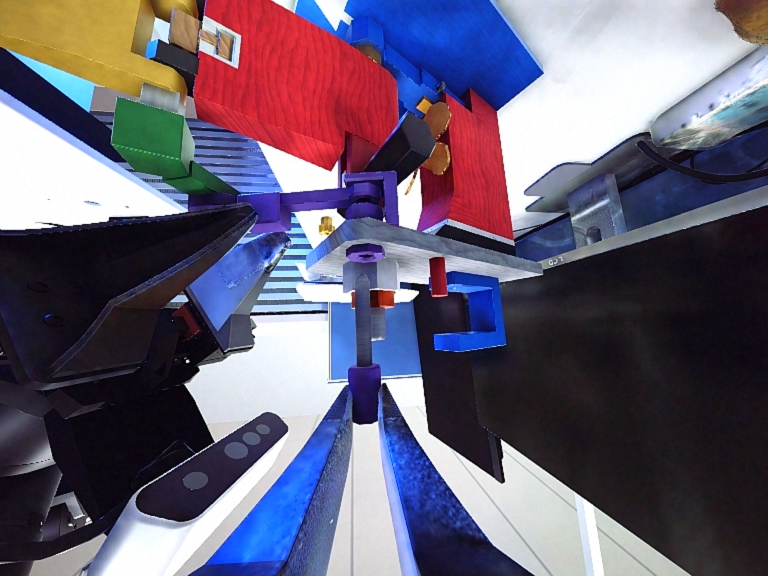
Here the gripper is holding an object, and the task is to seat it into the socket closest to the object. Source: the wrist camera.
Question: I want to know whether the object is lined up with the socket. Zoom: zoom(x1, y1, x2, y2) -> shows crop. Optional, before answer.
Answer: zoom(300, 240, 420, 360)
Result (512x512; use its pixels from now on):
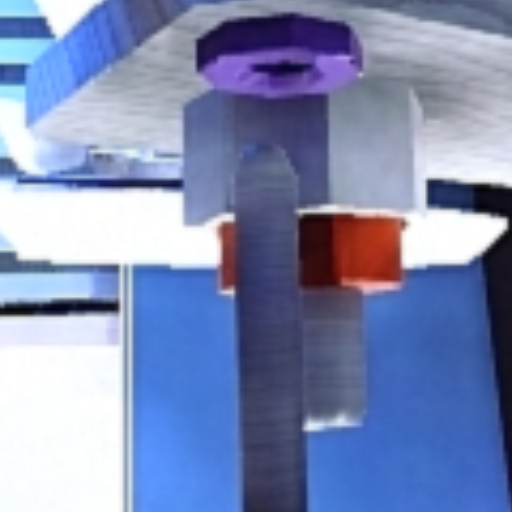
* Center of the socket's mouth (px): (280, 75)
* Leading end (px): (262, 145)
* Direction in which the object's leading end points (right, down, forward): [-0.05, -0.99, 0.15]
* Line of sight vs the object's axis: 78 degrees
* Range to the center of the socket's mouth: 11.5 cm
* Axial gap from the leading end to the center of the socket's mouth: 9.3 mm
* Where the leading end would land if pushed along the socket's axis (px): (261, 63)
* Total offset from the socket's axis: 5.1 mm
